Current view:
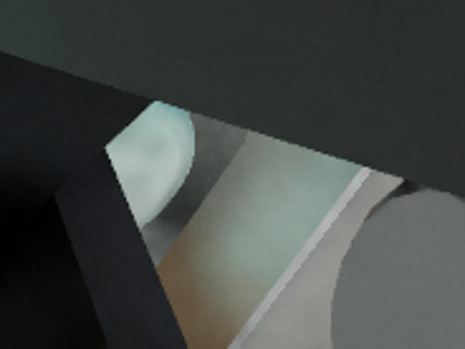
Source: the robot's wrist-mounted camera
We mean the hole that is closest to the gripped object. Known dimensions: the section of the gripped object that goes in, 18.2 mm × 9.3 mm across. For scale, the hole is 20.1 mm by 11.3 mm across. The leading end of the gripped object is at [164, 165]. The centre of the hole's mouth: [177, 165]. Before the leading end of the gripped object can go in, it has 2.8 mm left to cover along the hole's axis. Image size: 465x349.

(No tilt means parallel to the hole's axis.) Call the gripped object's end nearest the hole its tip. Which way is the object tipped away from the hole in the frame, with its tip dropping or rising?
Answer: dropping

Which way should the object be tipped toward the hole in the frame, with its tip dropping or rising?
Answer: rising

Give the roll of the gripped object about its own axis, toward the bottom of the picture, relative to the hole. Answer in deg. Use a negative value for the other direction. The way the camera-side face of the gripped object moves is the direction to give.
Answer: -3.7

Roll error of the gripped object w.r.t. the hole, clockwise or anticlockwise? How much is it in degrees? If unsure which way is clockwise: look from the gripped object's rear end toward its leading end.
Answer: Anticlockwise, 3.7 degrees

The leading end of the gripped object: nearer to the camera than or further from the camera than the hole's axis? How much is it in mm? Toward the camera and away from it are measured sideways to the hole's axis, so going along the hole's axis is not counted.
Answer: Nearer, 2 mm

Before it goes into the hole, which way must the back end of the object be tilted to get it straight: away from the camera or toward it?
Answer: The back end must be tilted 2.1° away from the camera.
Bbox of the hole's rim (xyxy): [106, 44, 257, 289]
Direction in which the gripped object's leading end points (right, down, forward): [0.84, 0.33, 0.43]
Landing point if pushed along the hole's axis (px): [189, 172]
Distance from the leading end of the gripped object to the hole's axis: 2 mm
